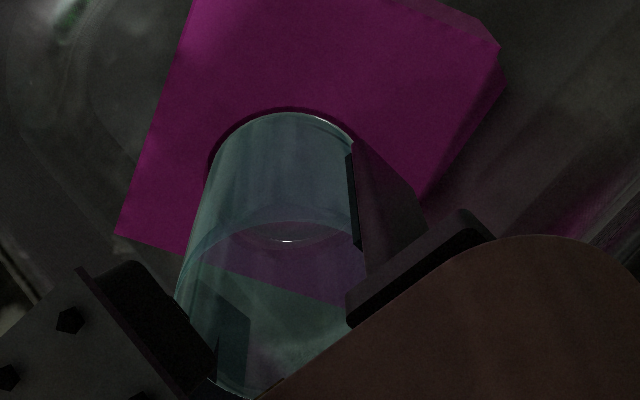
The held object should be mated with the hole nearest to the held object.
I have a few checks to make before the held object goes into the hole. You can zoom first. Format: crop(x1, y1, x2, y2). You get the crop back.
crop(90, 0, 460, 370)
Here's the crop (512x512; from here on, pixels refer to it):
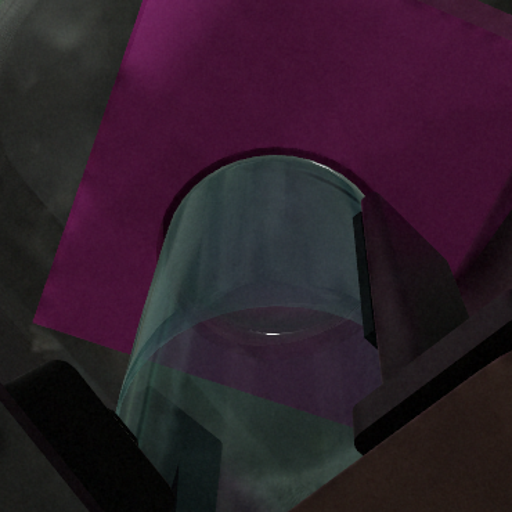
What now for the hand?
Shift the held object 6 mm away from the camera. Then guide it straight in.
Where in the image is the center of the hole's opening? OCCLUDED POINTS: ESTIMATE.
[276, 259]
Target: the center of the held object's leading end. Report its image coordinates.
[275, 251]
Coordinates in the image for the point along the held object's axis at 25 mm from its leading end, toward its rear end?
[276, 306]
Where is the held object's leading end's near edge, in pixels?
[277, 152]
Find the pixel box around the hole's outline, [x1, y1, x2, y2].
[157, 147, 396, 359]
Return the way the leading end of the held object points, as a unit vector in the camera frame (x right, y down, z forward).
[-0.04, -0.49, 0.87]
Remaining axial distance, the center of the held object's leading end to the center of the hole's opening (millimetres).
7 mm
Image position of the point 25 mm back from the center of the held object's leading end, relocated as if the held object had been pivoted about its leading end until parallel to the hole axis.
[275, 305]
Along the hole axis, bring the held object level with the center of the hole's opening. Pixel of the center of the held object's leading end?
[275, 238]
